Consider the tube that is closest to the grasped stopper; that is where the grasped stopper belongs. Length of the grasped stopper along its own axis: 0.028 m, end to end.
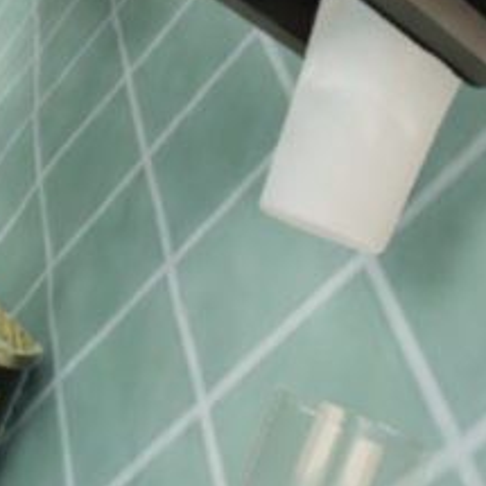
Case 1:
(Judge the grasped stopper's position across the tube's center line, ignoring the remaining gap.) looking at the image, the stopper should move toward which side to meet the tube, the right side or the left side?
the right side
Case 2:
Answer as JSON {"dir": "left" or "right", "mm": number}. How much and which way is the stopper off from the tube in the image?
{"dir": "left", "mm": 12}
